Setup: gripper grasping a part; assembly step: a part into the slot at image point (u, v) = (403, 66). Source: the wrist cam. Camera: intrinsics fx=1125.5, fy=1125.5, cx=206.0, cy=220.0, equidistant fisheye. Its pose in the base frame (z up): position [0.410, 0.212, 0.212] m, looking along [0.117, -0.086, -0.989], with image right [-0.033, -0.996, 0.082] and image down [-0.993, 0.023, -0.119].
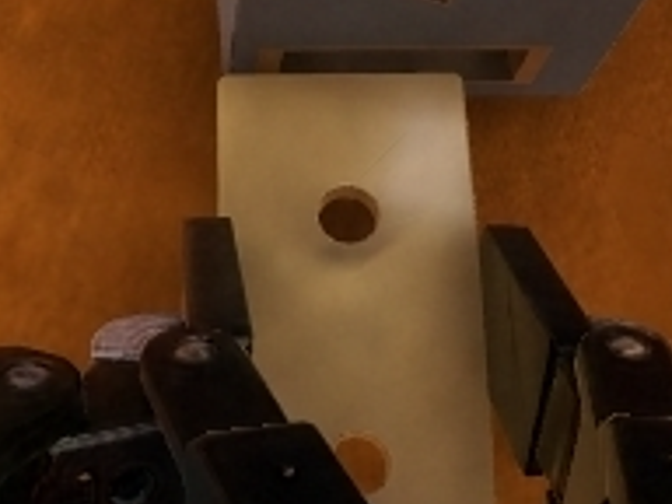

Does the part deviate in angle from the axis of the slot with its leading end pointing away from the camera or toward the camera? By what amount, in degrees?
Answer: Toward, 1°
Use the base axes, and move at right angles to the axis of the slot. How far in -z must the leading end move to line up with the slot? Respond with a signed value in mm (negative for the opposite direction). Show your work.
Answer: Move right ≈ 11.0 mm, along [0.07, -0.96, 0.25]
Move away from the camera ≈ -0.9 mm, along [-0.25, -0.26, -0.93]
z: 11.0 × 0.25 + -0.9 × -0.93 = 3.6 mm
So: -3.6
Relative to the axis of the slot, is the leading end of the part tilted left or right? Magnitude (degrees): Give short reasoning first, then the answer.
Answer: Leading end at (339, 85)
50 mm back along its center line: (352, 384)
If it were straight, that would be at (370, 382)
The difference has a component of 18.4 px left
At about 6.66 px/mm, that's 18.4 / 6.66 = 2.8 mm
Its rear end leans asin(2.8 / 50) = 3° that way, so its leading end points right
So: Right, 3°
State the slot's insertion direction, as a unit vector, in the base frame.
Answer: [0.97, 0.00, -0.26]
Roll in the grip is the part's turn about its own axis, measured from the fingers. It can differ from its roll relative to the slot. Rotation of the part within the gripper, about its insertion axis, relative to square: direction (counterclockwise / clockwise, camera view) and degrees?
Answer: counterclockwise, 6°
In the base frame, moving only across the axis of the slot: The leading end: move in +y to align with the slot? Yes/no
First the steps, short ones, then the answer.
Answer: Move right ≈ 11.0 mm, along [0.07, -0.96, 0.25]
Move away from the camera ≈ -0.9 mm, along [-0.25, -0.26, -0.93]
y: 11.0 × -0.96 + -0.9 × -0.26 = -10.3 mm
So: No
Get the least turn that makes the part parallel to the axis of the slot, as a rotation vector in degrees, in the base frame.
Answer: [1, 1, 3]
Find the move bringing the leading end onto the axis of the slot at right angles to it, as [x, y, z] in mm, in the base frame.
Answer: [1.0, -10.4, 3.7]
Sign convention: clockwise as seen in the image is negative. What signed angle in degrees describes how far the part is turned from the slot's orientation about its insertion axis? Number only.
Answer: 5
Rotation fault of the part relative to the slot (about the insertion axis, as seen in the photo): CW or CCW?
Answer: CCW
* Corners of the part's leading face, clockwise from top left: (217, 74), (462, 71), (453, 97), (219, 100)
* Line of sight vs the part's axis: 63°
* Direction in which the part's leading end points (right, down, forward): [0.00, -0.94, 0.35]
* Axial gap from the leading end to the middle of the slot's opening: 1.6 mm
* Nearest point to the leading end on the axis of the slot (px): (404, 74)
